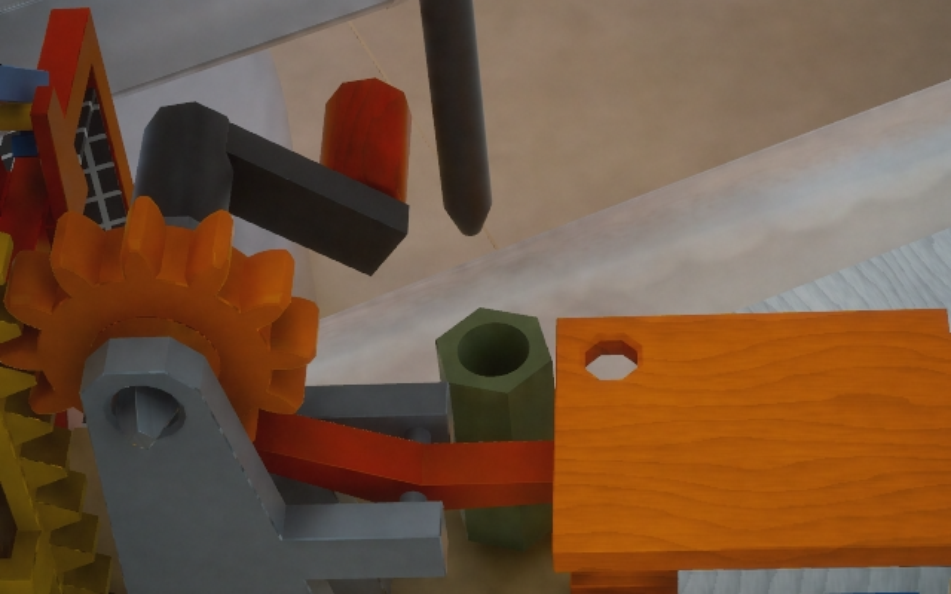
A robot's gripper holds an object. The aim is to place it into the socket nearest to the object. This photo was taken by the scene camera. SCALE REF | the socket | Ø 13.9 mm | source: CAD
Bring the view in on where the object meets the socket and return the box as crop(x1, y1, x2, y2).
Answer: crop(330, 0, 750, 420)
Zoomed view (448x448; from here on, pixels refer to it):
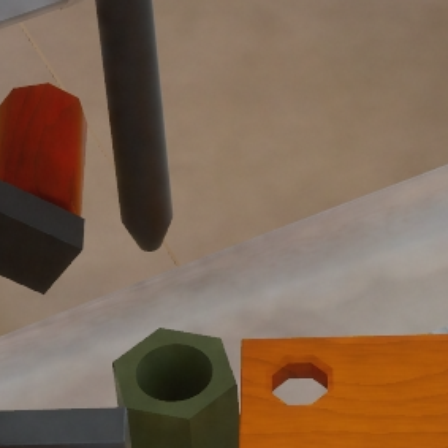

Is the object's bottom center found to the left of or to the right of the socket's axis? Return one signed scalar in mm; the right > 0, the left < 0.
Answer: -1.8

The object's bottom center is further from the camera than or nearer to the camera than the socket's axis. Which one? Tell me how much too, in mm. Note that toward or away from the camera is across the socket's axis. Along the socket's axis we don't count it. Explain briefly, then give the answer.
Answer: Bottom at (150, 244), socket at (174, 372)
Gap along the axis ≈ 28.6 mm
Pushed straight in, it lands at (162, 356)
Its miss has a component of 17.7 px further from the camera
Scale that way ≈ 4.11 px/mm
Offset = 17.7 / 4.11 = 4.3 mm
Answer: Further, 4.3 mm
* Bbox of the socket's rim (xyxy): [135, 344, 212, 401]
